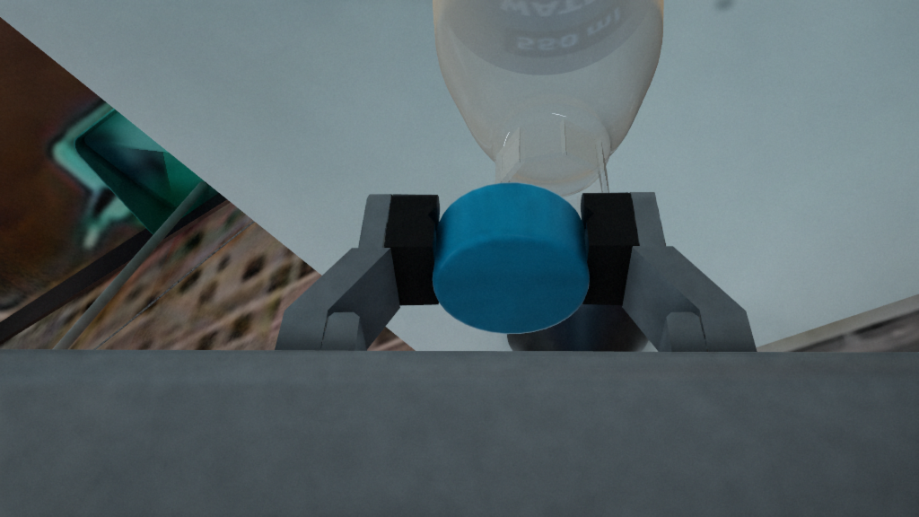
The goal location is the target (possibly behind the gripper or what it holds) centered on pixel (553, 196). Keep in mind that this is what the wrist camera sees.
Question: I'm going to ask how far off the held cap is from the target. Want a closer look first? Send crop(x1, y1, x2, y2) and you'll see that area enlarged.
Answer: crop(300, 0, 680, 380)
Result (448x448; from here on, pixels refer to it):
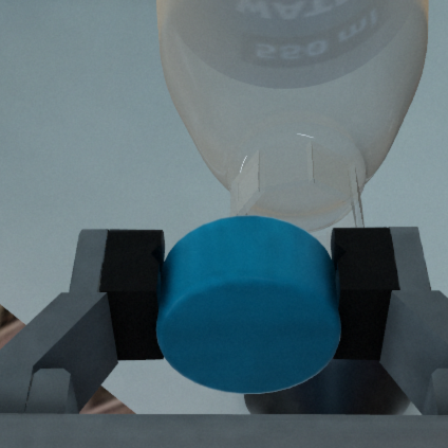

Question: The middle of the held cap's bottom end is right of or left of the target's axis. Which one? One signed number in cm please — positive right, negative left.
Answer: -0.92

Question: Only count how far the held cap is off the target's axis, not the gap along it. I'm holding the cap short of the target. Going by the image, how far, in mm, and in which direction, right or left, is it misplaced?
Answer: 9.2 mm, left

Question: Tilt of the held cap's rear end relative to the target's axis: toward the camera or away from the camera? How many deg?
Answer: 1° away
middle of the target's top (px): (298, 232)
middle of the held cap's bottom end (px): (247, 276)
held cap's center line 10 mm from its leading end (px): (248, 319)
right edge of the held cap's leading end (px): (335, 274)
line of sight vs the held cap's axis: 46°
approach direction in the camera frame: [0.06, -0.73, 0.68]
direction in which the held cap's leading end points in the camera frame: [0.04, -0.74, 0.67]
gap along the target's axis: 1.22 cm
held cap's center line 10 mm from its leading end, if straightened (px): (247, 318)
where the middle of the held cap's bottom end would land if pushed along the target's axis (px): (248, 230)
